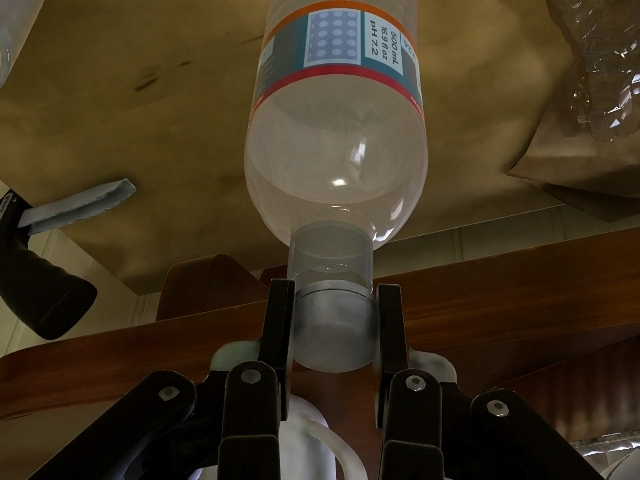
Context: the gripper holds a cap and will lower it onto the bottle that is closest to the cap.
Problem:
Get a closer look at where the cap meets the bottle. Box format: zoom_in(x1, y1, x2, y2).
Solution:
zoom_in(230, 240, 410, 420)
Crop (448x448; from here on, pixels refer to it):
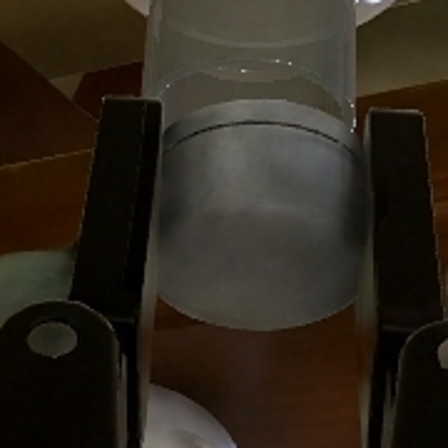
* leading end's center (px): [259, 167]
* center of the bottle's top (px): [247, 121]
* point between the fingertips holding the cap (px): [261, 161]
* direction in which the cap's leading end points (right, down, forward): [0.03, -0.73, 0.69]
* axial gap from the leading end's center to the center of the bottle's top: 4.7 mm
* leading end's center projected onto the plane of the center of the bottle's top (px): [260, 133]
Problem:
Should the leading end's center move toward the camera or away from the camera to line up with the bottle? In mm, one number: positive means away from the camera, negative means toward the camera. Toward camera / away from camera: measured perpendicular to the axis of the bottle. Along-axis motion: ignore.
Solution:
-2.6
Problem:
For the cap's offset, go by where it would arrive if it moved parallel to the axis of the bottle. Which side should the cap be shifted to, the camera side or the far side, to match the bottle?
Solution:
The camera side, 2.6 mm.
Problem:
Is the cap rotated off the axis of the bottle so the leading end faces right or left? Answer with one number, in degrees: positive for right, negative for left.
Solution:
-1
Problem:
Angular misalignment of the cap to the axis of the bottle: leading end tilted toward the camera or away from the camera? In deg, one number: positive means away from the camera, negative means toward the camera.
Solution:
6
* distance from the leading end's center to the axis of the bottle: 3.1 mm
